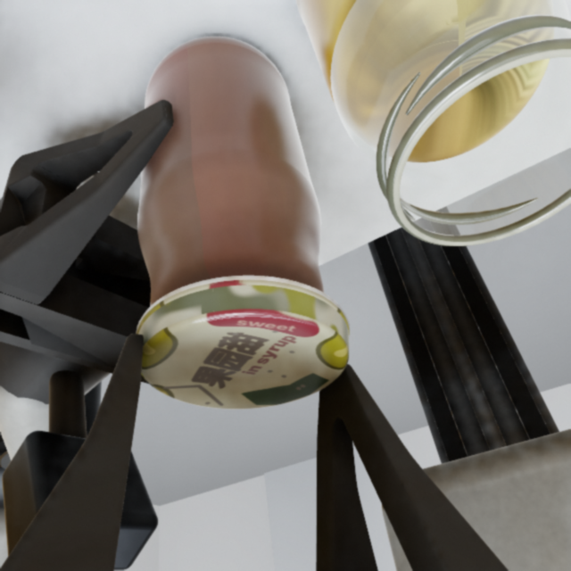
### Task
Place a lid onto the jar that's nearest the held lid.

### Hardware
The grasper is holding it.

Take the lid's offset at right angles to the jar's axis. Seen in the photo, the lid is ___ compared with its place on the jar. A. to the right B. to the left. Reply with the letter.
A
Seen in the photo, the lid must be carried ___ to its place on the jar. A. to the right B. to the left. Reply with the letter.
B
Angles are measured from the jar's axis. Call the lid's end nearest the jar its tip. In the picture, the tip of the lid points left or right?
right
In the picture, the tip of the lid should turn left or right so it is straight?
left
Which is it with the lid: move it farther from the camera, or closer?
Move it farther from the camera, 5.7 mm.
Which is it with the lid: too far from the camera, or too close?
Too close to the camera, 5.7 mm.
